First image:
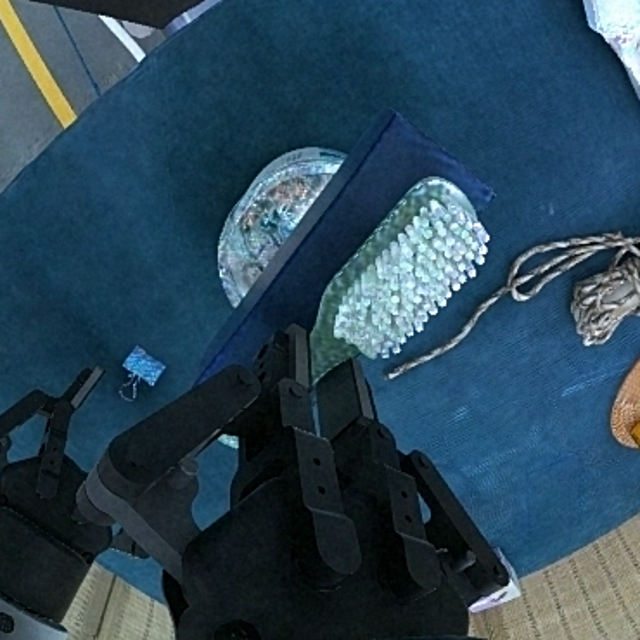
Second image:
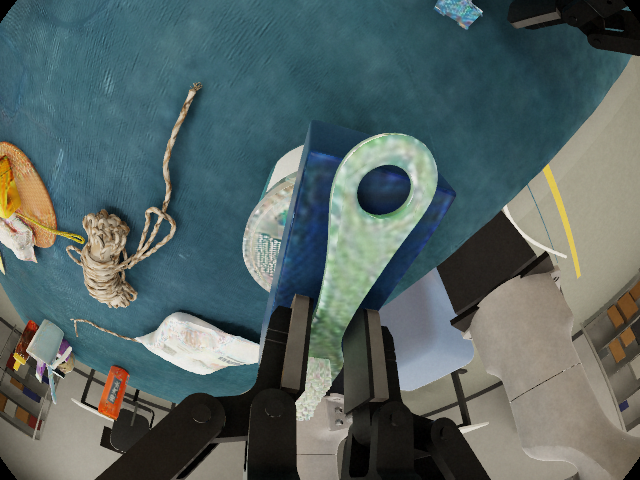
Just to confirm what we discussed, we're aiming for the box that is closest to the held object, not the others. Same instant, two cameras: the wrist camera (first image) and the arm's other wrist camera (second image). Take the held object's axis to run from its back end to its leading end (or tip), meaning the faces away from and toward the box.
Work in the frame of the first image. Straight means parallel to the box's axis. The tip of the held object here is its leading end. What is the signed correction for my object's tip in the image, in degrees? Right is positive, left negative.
-4°

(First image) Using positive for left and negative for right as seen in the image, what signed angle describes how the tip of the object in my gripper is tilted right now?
-4°

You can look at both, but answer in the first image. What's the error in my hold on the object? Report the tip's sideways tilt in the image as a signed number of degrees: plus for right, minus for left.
4°

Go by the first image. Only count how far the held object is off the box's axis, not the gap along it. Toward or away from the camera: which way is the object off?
Away from the camera

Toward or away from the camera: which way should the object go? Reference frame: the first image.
Toward the camera

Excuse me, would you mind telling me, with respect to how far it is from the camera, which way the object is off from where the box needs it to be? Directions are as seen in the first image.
Too far from the camera

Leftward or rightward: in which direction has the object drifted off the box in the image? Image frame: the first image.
Leftward

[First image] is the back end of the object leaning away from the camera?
yes

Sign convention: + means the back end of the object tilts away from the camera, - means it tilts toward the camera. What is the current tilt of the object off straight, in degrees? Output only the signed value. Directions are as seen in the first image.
+6
